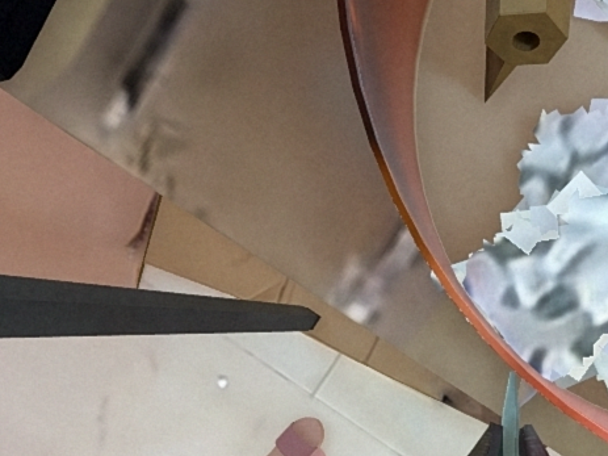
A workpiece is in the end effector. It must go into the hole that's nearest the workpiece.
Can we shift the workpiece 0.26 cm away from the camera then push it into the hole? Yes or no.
No. Tilt the workpiece's back end 15° towards the camera, pivoting on its leading end. Then make that move, and slide it straight in.
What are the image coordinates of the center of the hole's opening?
(525, 41)
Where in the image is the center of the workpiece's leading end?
(512, 371)
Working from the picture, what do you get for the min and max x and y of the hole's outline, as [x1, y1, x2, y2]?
[511, 31, 540, 51]
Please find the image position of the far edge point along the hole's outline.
(525, 51)
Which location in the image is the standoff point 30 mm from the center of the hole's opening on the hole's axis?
(521, 135)
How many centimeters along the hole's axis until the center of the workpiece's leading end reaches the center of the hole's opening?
10.91 cm
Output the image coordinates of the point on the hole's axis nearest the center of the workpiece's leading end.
(511, 370)
